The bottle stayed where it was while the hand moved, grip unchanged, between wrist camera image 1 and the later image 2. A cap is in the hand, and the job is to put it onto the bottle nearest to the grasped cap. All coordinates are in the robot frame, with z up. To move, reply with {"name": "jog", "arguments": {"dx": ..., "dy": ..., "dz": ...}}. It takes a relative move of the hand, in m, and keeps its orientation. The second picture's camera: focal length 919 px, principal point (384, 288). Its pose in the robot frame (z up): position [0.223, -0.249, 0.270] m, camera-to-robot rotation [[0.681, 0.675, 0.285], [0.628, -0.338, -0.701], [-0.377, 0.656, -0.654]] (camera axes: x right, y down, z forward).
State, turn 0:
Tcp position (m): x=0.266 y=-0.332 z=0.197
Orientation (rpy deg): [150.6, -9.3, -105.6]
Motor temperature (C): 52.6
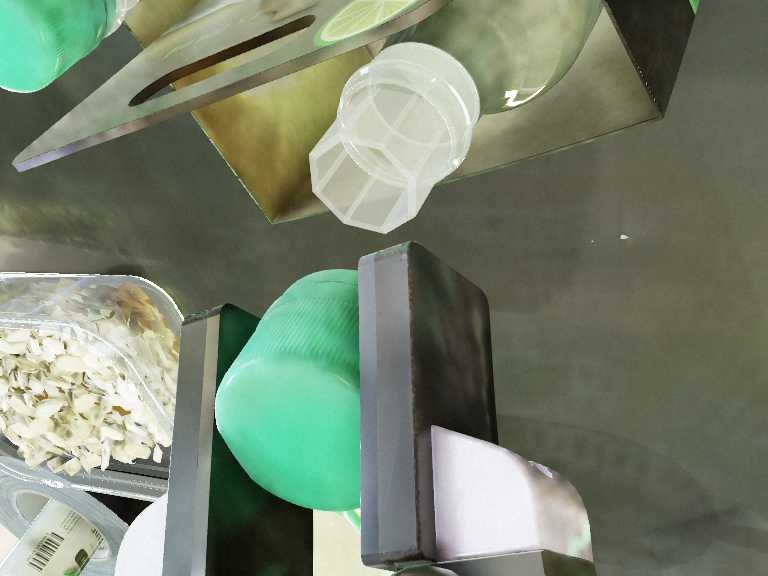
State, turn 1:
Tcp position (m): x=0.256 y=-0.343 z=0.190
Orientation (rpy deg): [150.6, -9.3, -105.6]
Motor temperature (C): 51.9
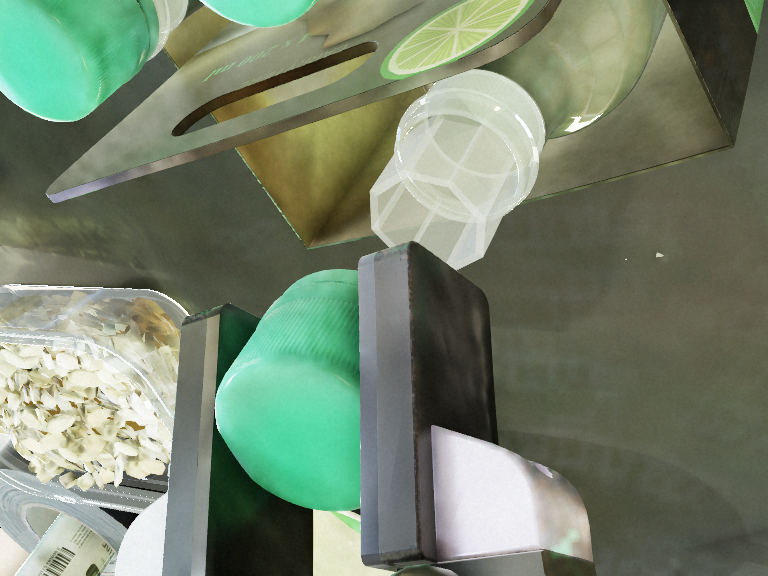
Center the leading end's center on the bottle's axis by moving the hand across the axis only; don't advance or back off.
{"name": "jog", "arguments": {"dx": 0.000, "dy": 0.000, "dz": 0.000}}
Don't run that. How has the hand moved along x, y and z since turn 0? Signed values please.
x=-0.010 y=-0.011 z=-0.007
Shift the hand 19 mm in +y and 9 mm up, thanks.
{"name": "jog", "arguments": {"dx": 0.000, "dy": 0.019, "dz": 0.009}}
